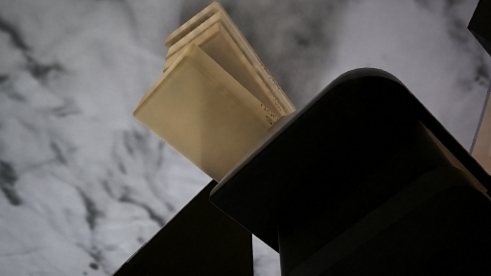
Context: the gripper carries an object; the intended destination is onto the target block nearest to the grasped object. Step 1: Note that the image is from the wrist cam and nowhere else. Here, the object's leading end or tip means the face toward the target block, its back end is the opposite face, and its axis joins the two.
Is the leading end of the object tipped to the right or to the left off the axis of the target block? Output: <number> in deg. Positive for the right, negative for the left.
+5
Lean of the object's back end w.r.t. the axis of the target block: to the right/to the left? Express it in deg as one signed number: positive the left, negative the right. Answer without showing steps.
+5
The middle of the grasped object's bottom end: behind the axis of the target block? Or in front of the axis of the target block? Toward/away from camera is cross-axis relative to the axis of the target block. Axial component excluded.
In front
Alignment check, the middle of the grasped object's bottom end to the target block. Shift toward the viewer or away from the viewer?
Away
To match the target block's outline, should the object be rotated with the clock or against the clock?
with
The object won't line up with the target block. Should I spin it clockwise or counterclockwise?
Spin it 12° clockwise.
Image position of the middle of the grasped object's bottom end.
[257, 146]
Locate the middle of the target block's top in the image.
[254, 134]
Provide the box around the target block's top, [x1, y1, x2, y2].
[160, 29, 335, 217]
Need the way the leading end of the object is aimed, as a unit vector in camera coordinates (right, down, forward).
[0.02, -0.46, 0.89]
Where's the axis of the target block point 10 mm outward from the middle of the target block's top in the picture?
[256, 147]
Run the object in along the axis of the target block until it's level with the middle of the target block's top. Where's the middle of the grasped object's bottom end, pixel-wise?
[254, 129]
